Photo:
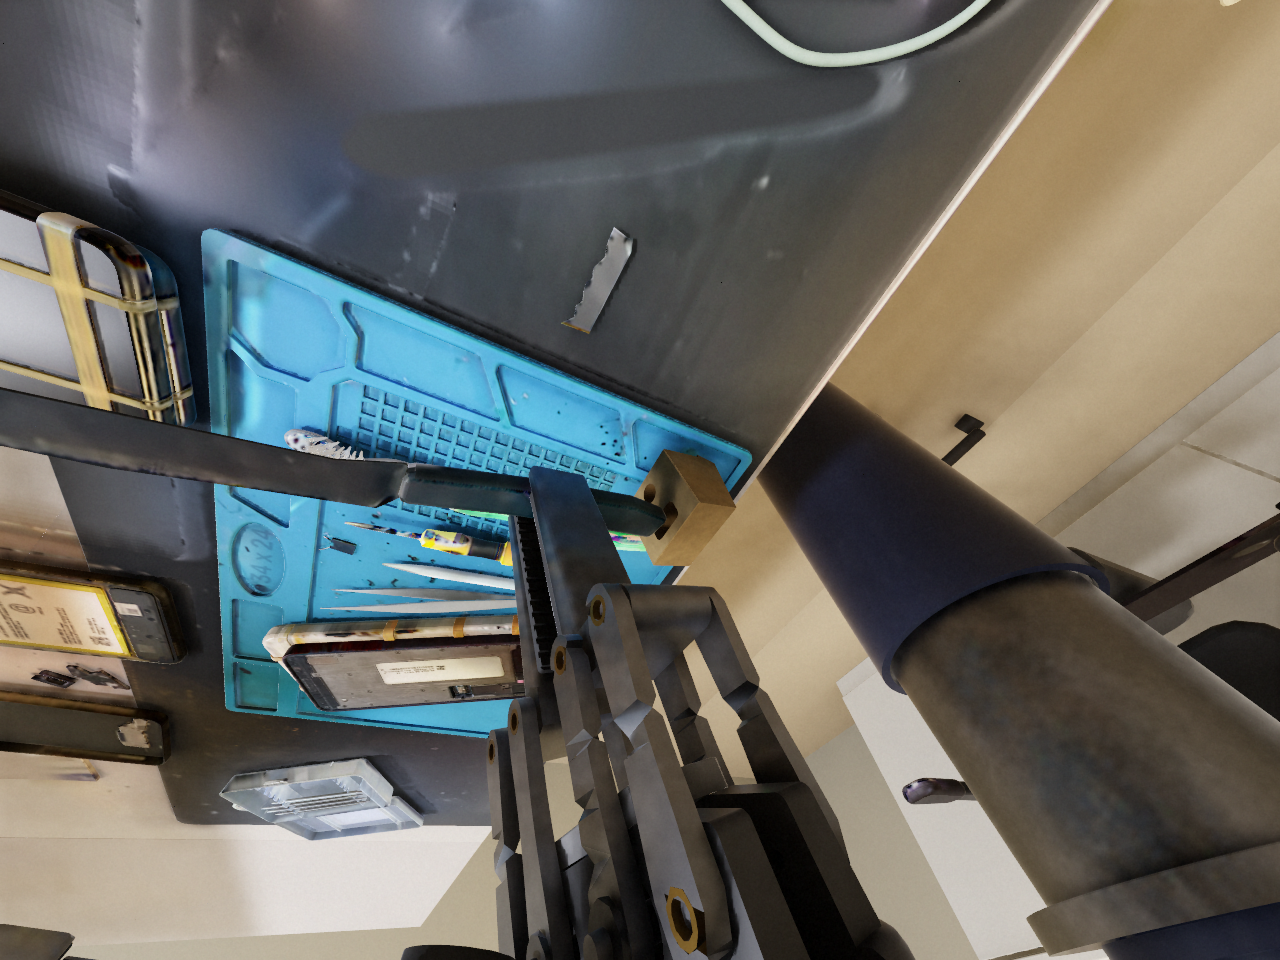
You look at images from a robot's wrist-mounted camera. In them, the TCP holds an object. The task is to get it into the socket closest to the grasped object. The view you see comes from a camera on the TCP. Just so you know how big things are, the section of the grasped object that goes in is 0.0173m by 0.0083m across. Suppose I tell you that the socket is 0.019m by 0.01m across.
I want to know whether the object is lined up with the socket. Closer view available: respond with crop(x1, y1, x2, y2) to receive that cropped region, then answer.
crop(600, 470, 710, 580)
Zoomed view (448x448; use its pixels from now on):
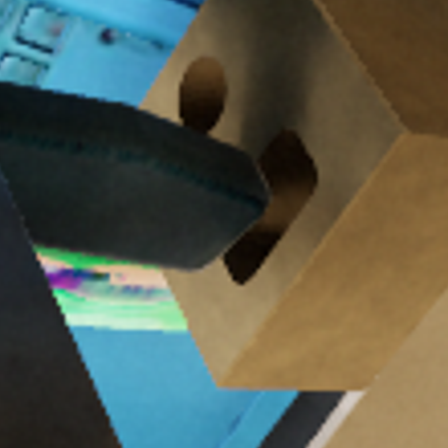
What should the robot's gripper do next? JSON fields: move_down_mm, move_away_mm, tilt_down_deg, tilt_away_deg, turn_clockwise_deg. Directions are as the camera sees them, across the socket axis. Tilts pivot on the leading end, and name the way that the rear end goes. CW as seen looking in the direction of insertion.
{"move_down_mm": -0.2, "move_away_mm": 1.9, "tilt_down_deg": 3, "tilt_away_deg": -2, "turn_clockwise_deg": -2}
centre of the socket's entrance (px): (263, 206)
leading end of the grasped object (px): (246, 206)
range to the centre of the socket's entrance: 18.5 cm
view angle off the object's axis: 54 degrees
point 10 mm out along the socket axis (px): (193, 199)
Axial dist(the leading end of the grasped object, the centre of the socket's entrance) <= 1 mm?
no
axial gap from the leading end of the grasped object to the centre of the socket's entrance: 3.9 mm
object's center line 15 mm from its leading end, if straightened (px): (136, 195)
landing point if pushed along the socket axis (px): (273, 209)
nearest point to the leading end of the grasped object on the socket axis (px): (236, 203)
